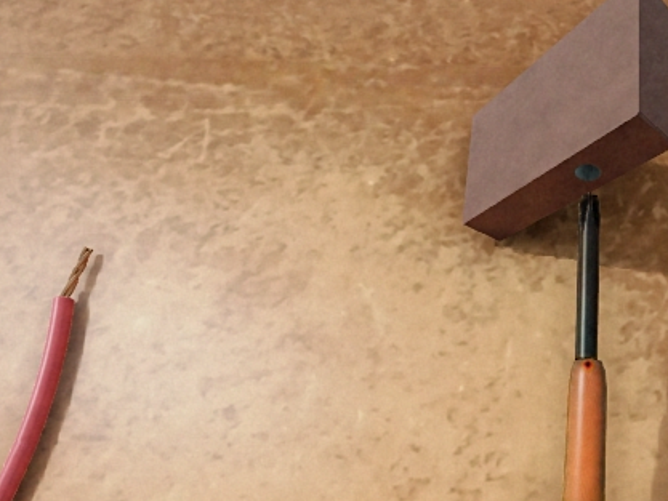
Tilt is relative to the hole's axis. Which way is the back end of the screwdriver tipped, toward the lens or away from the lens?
Away from the lens
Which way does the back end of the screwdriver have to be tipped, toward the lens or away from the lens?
Toward the lens
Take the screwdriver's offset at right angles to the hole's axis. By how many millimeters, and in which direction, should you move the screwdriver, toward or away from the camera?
2.2 mm toward the camera
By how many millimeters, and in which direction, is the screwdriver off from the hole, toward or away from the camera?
2.2 mm away from the camera
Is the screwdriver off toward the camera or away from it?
away
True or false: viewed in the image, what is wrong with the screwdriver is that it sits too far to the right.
True
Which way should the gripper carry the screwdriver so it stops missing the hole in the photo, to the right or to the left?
It should carry it to the left.
